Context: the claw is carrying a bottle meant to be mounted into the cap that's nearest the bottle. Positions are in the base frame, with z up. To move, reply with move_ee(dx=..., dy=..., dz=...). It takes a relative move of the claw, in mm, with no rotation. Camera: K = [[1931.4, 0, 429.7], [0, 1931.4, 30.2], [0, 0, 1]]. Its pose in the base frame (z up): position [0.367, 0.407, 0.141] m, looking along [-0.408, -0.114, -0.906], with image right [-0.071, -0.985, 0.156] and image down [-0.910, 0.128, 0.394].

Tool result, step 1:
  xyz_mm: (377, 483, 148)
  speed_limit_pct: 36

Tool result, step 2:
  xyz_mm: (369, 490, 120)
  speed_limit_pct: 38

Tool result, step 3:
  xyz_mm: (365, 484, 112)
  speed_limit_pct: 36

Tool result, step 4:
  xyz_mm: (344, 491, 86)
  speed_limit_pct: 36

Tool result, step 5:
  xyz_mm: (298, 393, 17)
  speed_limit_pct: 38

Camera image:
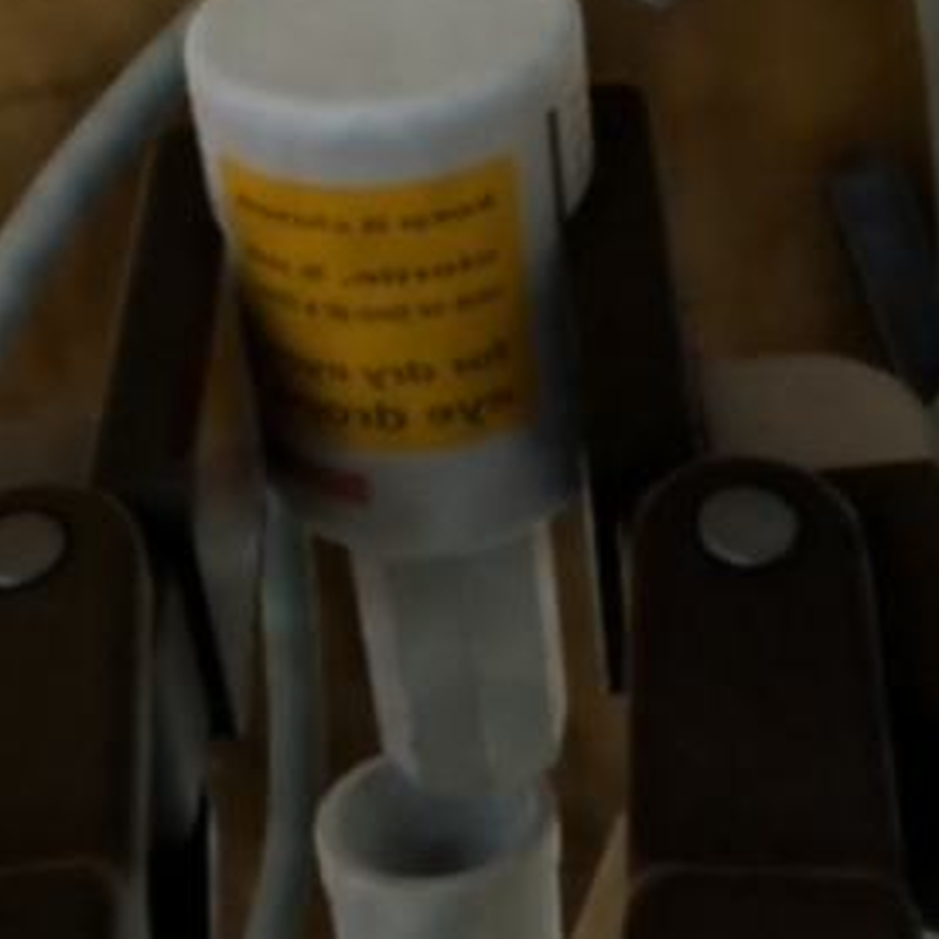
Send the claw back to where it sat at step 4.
move_ee(dx=46, dy=98, dz=69)

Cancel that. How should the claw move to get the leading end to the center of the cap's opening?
move_ee(dx=-7, dy=4, dz=1)
